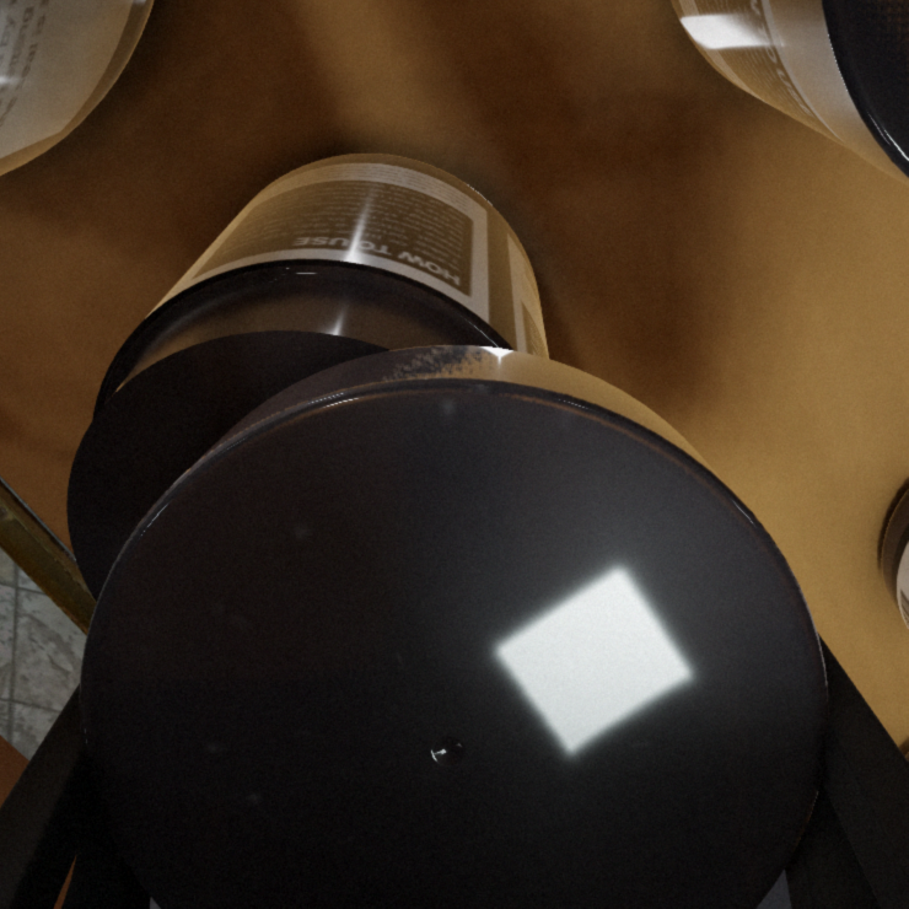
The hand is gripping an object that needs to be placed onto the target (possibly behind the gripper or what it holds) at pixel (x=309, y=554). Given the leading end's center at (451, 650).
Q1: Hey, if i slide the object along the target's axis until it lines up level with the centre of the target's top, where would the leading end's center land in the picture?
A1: (455, 560)
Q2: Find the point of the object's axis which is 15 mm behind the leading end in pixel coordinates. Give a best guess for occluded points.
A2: (449, 707)
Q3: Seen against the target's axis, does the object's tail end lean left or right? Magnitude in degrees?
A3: 1.8° left
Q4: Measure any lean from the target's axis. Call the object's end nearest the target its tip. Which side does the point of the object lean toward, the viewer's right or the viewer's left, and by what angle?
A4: The viewer's right, 1.8°
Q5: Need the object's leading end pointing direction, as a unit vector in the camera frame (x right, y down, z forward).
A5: [0.03, -0.26, 0.96]
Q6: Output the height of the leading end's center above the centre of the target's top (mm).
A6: 21.8
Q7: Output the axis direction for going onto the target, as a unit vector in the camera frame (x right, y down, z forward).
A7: [0.05, -0.50, 0.87]
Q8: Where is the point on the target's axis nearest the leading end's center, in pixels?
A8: (284, 643)
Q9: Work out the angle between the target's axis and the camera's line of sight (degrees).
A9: 39.1
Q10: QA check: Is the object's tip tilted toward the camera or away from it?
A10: The tip is tilted 14.4° away from the camera.
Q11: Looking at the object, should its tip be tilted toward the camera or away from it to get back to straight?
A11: toward
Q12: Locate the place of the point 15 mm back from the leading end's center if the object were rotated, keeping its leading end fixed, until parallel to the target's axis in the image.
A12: (448, 729)
